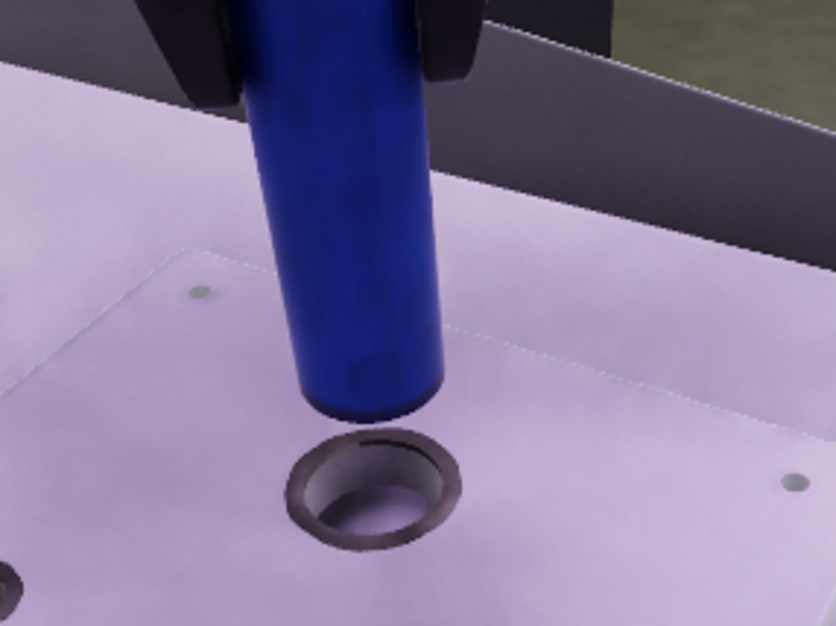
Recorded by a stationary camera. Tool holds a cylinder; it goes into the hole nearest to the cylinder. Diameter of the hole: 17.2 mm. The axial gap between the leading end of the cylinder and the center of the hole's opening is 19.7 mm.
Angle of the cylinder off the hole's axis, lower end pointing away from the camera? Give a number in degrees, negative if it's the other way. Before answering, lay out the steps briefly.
If it were straight, the cylinder would be seen about 52° from end-on
It's seen about 48° from end-on
Its rear end leans 52 - 48 = 4° toward the camera, so its lower end points away from the camera
Answer: 4

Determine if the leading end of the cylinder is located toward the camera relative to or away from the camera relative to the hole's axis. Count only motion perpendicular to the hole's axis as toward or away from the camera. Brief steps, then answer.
Lower end at (372, 376), hole at (373, 485)
Gap along the axis ≈ 19.7 mm
Pushed straight in, it lands at (387, 506)
Its miss has a component of 22.4 px toward the camera
Scale that way ≈ 5.6 px/mm
Offset = 22.4 / 5.6 = 4.0 mm
Answer: toward

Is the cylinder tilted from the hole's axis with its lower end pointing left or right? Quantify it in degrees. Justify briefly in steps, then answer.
Lower end at (372, 376)
30 mm back along its center line: (340, 132)
If it were straight, that would be at (343, 120)
The difference has a component of 4.1 px left
At about 10.78 px/mm, that's 4.1 / 10.78 = 0.4 mm
Its rear end leans asin(0.4 / 30) = 1° that way, so its lower end points right
Answer: right, 1°

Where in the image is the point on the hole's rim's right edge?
(443, 477)

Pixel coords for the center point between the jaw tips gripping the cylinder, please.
(349, 81)

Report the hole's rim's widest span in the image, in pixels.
140 px

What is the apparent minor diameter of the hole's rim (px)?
94 px

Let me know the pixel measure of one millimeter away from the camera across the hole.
5.5
